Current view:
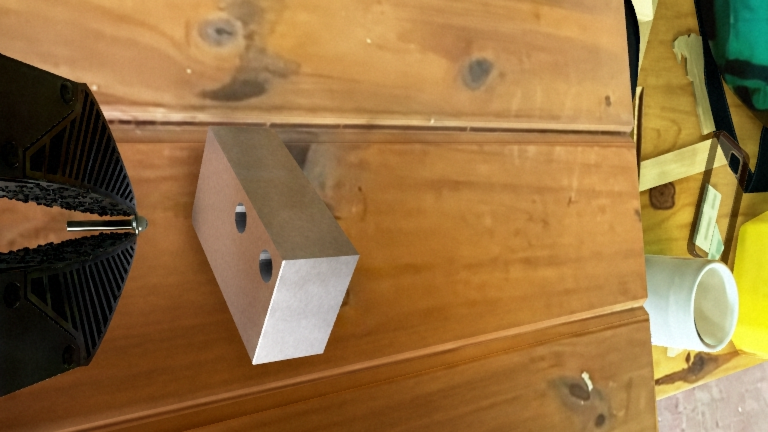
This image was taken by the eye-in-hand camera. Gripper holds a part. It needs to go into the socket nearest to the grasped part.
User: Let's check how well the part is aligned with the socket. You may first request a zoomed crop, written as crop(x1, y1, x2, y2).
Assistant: crop(0, 40, 330, 370)
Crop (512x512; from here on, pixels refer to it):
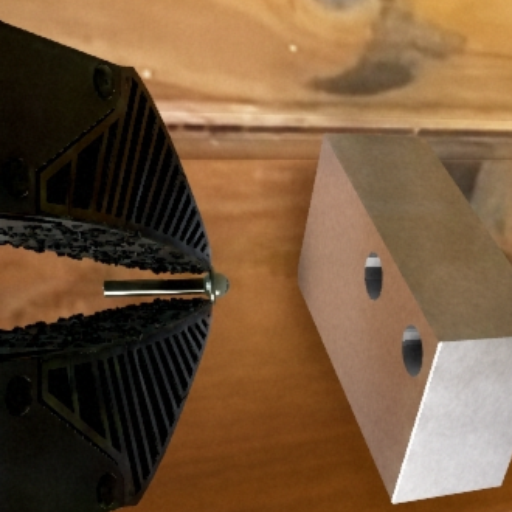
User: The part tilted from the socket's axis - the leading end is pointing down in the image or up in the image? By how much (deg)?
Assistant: 0°
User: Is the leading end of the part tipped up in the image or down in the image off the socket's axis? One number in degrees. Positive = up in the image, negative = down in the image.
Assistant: 0
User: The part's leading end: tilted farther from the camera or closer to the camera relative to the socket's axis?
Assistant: closer
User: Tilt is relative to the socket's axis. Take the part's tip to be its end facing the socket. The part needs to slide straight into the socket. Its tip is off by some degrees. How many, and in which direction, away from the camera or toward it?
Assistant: 12 degrees, toward the camera.
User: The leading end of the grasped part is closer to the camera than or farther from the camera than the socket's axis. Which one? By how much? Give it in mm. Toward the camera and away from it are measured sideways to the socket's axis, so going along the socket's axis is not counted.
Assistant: closer, 7.4 mm
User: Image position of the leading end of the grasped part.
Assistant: (229, 284)
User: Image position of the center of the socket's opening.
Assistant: (373, 276)
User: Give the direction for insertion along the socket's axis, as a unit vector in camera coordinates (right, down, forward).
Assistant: [0.83, -0.03, 0.55]
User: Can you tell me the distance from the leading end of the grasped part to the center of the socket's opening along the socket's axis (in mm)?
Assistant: 33.1 mm
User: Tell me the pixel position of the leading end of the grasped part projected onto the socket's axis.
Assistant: (220, 281)
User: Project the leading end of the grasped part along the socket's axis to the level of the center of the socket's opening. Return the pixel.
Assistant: (385, 279)
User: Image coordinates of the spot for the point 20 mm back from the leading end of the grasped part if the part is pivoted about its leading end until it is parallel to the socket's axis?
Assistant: (120, 288)
